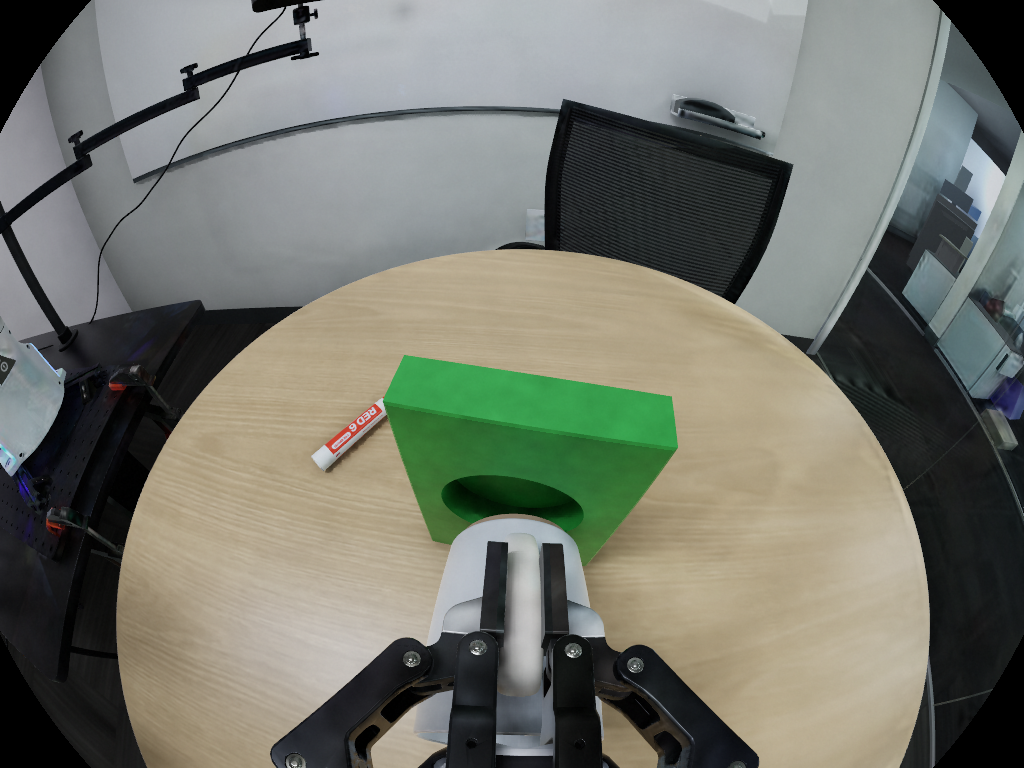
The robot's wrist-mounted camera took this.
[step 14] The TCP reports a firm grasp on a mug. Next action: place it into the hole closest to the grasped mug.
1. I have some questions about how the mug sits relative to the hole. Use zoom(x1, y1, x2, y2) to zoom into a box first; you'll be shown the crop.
zoom(310, 298, 780, 768)
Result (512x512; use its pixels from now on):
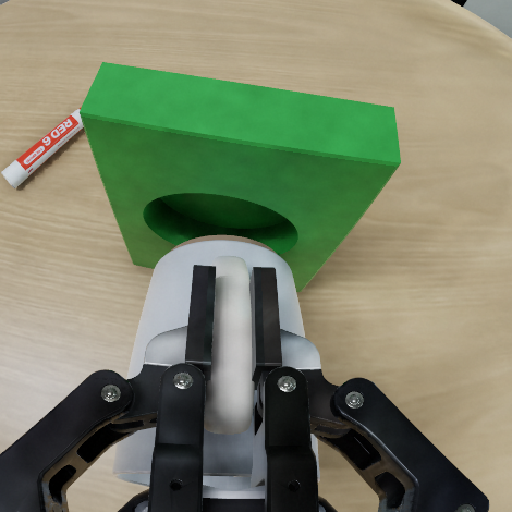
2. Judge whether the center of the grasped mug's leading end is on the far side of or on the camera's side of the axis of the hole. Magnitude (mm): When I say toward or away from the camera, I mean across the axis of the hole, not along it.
Far side, 30.9 mm
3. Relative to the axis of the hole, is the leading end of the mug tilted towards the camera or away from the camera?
Away
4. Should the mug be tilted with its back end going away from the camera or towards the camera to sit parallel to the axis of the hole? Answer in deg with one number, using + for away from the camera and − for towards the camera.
16.9
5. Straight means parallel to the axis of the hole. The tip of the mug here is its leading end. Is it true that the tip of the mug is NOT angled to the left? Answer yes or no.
no
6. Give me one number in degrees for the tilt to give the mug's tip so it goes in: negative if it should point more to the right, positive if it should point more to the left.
-6.3°
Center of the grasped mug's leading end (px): x=223, y=271
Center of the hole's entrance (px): x=219, y=231
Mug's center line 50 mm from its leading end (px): x=220, y=348
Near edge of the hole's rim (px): x=224, y=195
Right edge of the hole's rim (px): x=296, y=242
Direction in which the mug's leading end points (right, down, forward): [0.03, -0.53, 0.85]
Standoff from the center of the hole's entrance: 12.2 mm
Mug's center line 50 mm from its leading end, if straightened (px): x=208, y=354
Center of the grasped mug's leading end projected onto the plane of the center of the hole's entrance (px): x=226, y=252
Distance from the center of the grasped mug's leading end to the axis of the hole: 31.4 mm
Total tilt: 18.0 degrees
